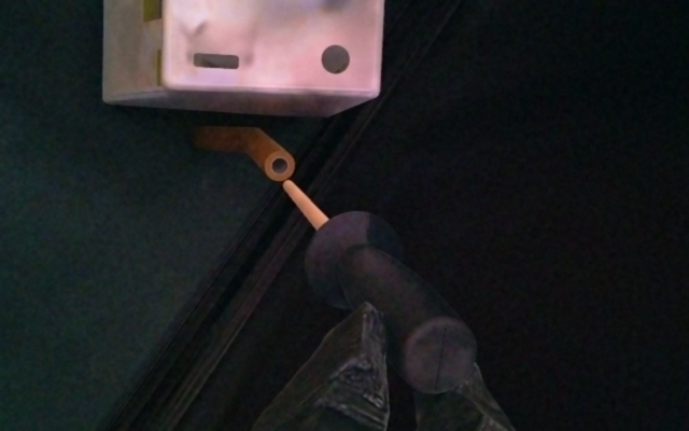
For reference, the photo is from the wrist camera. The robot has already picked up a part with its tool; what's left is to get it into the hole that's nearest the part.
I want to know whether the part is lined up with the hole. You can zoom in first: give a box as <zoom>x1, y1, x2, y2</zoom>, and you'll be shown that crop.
<zoom>240, 120, 350, 230</zoom>
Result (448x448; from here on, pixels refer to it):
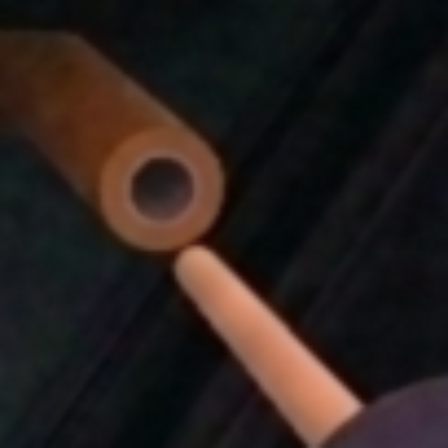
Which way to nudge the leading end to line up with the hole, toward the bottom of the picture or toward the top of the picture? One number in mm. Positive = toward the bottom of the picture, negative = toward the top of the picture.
-4
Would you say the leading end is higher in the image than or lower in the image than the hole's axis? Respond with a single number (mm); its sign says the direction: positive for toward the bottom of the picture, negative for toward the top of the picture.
4
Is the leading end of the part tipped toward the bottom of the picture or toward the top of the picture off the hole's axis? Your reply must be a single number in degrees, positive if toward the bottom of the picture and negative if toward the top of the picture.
0
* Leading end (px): (194, 265)
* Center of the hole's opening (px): (162, 189)
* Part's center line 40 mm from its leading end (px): (307, 394)
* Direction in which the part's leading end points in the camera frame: [-0.27, -0.26, 0.93]
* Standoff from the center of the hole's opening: 10 mm
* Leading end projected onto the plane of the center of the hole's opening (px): (167, 238)
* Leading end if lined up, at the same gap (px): (188, 214)
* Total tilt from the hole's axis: 1 deg
